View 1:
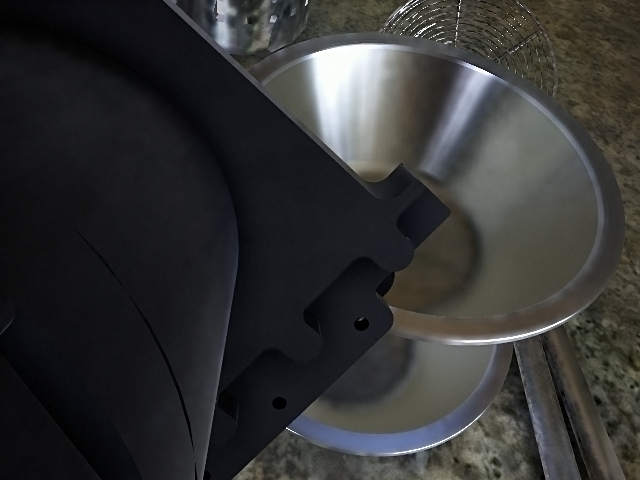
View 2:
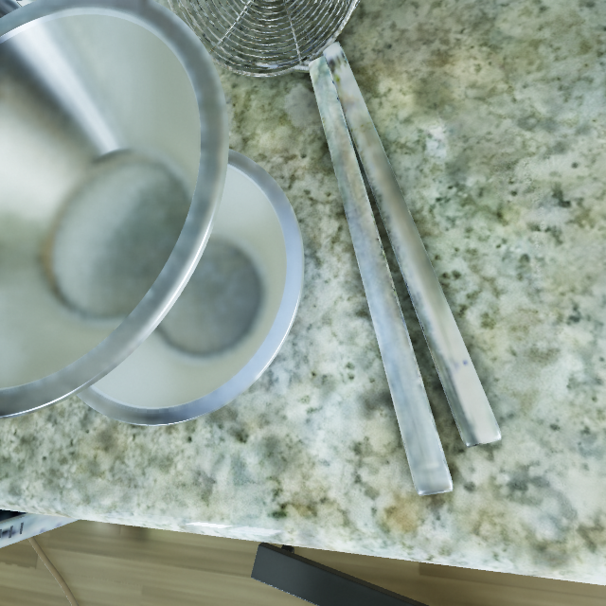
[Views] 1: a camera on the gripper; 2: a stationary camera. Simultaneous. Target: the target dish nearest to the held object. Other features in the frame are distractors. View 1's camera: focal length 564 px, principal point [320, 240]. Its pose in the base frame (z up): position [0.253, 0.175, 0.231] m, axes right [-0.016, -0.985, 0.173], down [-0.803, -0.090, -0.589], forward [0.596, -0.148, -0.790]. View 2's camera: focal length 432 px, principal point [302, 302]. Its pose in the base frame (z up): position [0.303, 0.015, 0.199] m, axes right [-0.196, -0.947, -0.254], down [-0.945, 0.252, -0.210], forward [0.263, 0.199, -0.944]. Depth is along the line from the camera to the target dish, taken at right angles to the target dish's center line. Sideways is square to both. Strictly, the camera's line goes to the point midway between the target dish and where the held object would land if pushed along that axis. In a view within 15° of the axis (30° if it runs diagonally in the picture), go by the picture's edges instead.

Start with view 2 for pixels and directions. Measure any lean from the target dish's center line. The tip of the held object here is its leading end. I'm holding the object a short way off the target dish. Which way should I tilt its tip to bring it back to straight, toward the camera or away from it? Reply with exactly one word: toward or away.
away
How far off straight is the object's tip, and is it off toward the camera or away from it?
2°, toward the camera
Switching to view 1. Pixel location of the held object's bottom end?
[387, 239]
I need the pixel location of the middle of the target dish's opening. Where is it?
[362, 291]
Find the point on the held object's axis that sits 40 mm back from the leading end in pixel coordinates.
[415, 170]
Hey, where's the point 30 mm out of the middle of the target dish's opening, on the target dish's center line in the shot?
[380, 252]
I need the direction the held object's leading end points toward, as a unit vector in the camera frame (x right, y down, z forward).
[-0.15, 0.60, 0.79]
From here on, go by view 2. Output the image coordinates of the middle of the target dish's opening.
[161, 274]
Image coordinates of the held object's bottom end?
[122, 238]
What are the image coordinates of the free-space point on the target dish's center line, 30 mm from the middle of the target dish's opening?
[120, 254]
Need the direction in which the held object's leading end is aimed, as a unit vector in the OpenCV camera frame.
[0.28, 0.21, 0.94]
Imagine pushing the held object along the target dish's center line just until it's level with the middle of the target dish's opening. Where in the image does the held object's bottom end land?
[165, 261]
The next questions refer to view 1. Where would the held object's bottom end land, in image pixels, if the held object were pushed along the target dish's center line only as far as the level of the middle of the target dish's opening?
[368, 281]
